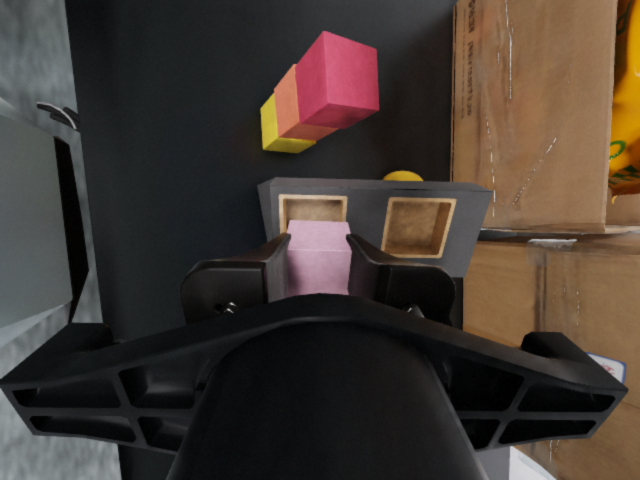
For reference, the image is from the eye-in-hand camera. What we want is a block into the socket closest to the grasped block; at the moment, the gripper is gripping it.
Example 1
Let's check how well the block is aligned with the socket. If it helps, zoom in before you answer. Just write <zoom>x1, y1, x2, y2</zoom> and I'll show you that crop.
<zoom>250, 150, 390, 290</zoom>
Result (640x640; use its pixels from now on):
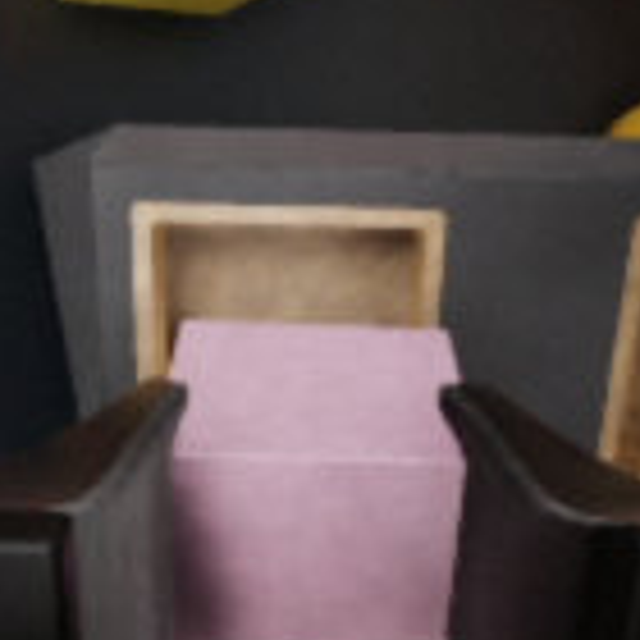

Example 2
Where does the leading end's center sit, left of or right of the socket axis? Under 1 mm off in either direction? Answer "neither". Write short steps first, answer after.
Leading end at (309, 438), socket at (285, 352)
Gap along the axis ≈ 15.1 mm
Pushed straight in, it lands at (309, 392)
Its miss has a component of 24.9 px right
Scale that way ≈ 6.78 px/mm
Offset = 24.9 / 6.78 = 3.7 mm
Final answer: right

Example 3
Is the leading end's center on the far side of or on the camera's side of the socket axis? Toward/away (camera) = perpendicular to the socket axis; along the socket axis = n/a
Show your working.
Leading end at (309, 438), socket at (285, 352)
Gap along the axis ≈ 15.1 mm
Pushed straight in, it lands at (309, 392)
Its miss has a component of 38.9 px away from the camera
Scale that way ≈ 6.22 px/mm
Offset = 38.9 / 6.22 = 6.3 mm
Final answer: far side

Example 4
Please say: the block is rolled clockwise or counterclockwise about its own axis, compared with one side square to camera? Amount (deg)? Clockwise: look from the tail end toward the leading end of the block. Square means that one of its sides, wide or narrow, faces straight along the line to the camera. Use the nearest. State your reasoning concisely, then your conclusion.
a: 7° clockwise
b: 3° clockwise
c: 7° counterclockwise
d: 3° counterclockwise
Across its leading end, its midline runs from (180, 434) to (437, 441)
Square to the camera, that would run from (180, 439) to (437, 436)
So it's rolled about 3° clockwise
Final answer: b

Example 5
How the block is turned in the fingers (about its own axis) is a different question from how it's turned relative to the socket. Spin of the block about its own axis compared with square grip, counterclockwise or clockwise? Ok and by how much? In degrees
0°

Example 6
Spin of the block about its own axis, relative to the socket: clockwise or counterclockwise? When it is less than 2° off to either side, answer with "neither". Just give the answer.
neither

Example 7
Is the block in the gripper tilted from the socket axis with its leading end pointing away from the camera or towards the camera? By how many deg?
4° towards

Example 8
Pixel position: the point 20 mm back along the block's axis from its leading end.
(309, 522)

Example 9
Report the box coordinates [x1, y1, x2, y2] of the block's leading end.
[177, 317, 449, 544]

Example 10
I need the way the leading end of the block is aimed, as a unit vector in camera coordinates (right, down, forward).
[-0.01, -0.50, 0.87]
